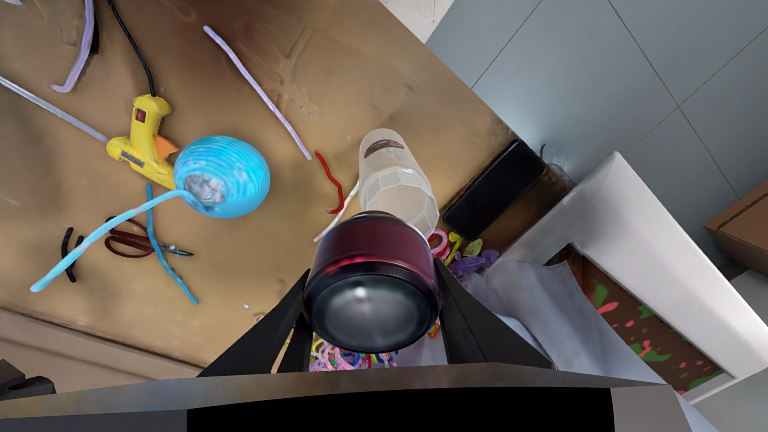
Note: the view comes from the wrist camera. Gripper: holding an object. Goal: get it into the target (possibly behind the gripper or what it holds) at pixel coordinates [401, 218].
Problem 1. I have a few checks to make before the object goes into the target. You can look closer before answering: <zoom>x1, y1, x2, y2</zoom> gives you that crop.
<zoom>280, 150, 480, 350</zoom>
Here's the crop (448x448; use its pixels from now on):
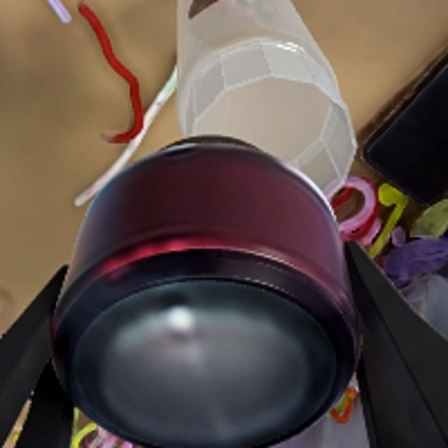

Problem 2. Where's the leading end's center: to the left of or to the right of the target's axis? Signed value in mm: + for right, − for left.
-22

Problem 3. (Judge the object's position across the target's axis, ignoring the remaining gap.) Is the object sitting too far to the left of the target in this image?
Yes

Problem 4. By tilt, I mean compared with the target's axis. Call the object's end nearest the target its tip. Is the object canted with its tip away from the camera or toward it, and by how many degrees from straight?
Tip toward the camera, 2°

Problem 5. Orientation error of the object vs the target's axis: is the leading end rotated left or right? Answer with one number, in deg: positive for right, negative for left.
5

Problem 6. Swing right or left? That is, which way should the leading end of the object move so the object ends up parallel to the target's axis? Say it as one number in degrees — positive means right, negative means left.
-5

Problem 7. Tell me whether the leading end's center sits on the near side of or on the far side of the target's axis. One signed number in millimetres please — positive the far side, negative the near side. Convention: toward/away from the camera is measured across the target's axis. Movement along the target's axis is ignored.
-8

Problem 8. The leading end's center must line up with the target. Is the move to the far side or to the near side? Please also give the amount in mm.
8 mm to the far side
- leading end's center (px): (212, 196)
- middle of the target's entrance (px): (272, 153)
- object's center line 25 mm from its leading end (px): (210, 250)
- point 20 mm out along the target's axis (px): (280, 182)
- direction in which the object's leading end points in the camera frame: [-0.01, -0.52, 0.86]
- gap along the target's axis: 32 mm
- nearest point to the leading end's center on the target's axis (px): (286, 203)
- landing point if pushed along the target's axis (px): (207, 146)
